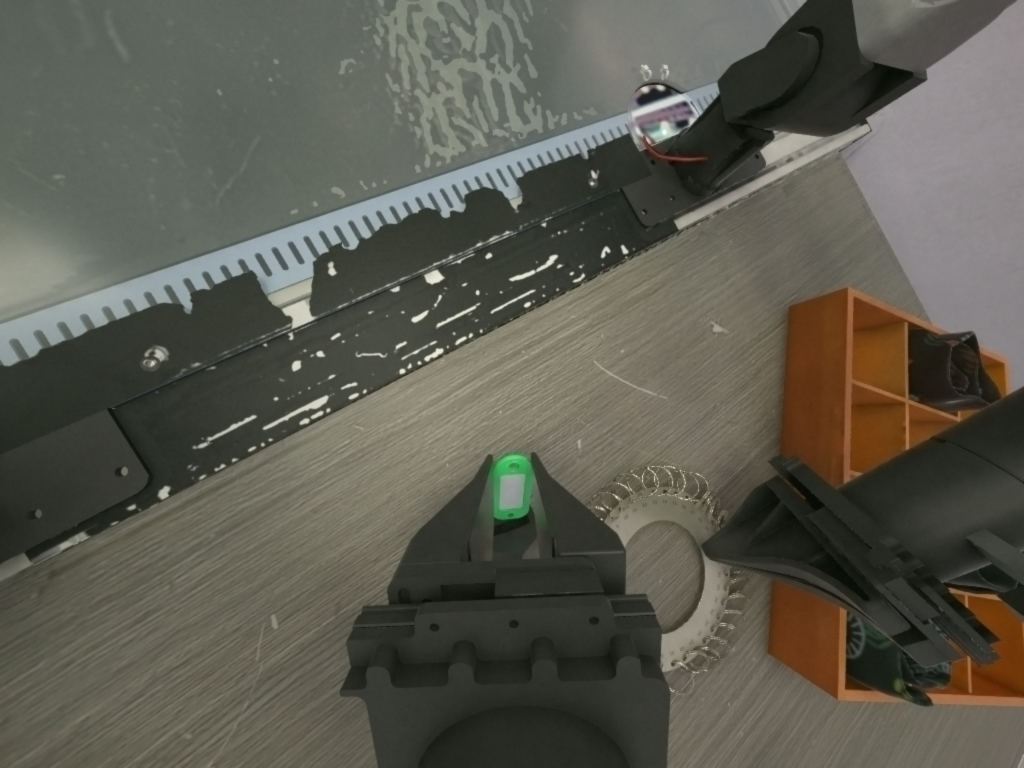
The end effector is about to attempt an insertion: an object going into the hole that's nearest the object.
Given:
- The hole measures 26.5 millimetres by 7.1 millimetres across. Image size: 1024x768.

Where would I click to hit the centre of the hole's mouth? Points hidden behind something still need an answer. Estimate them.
(509, 525)
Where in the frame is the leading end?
(510, 517)
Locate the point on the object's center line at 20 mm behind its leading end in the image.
(511, 495)
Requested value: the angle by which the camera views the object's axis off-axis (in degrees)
37
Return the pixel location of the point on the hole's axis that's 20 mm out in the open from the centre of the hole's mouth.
(507, 504)
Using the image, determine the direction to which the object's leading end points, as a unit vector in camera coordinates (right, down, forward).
[-0.04, 0.86, 0.50]
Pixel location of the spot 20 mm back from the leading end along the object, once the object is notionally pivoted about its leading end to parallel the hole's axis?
(508, 495)
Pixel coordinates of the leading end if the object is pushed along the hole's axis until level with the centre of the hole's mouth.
(511, 529)
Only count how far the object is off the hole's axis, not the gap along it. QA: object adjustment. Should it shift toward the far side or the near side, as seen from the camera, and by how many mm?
Far side, 3 mm
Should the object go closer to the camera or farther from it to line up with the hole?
Farther
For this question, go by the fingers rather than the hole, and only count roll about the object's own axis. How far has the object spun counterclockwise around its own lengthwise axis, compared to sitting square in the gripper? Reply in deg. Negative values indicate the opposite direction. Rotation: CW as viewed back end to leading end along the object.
7
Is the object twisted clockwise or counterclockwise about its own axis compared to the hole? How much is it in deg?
12° clockwise
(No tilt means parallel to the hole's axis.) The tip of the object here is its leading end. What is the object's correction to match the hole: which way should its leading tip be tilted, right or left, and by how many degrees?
Right, 5 degrees
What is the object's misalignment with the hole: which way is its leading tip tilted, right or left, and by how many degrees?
Left, 5 degrees
